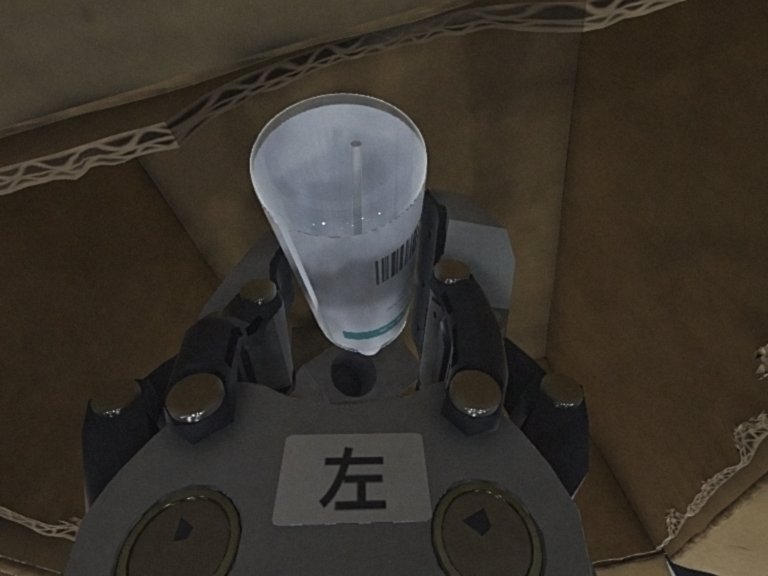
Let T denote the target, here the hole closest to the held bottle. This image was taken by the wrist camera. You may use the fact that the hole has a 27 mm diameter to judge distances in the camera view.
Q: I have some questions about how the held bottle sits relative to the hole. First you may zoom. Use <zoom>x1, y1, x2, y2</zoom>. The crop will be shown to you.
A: <zoom>280, 230, 520, 470</zoom>
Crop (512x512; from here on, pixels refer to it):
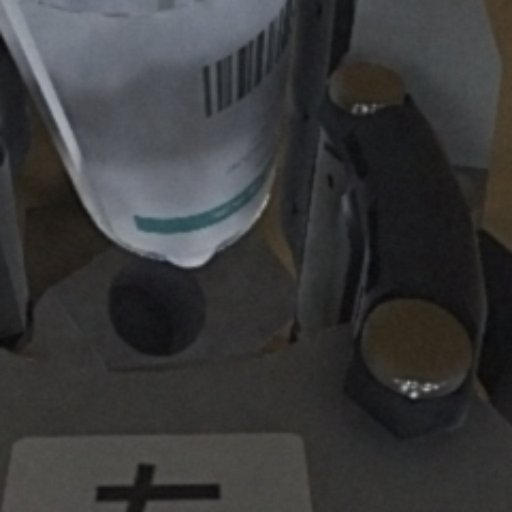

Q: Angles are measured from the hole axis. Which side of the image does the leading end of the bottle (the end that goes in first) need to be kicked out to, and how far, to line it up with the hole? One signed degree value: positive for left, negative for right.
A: 22°

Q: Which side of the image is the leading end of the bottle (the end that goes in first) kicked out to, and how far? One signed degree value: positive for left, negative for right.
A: -22°

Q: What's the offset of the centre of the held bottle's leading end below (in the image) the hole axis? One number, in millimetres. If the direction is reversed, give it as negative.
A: -12.9

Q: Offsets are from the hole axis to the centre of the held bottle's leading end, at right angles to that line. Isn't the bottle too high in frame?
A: Yes

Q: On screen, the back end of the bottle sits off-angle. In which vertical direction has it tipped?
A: Down

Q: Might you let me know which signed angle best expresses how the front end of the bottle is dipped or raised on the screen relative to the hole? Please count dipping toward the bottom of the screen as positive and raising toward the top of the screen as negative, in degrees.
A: -4°

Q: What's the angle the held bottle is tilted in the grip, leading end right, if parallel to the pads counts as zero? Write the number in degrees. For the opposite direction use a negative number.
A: 3

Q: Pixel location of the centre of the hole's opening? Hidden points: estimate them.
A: (157, 304)

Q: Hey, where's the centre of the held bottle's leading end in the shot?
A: (188, 240)

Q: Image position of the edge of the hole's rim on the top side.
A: (159, 255)

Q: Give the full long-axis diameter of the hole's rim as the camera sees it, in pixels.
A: 104

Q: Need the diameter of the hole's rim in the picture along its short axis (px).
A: 96

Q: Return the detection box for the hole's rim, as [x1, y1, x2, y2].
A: [107, 255, 205, 356]

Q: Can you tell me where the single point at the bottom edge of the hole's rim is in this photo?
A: (155, 356)

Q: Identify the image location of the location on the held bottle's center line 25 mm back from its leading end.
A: (183, 207)

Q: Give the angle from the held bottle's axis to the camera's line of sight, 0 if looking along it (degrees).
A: 18

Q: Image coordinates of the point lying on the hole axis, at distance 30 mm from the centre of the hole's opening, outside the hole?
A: (197, 269)

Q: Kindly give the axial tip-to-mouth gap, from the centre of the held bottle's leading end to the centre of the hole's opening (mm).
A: 14.8

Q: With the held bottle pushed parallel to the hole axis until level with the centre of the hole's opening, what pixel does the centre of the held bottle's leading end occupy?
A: (169, 259)
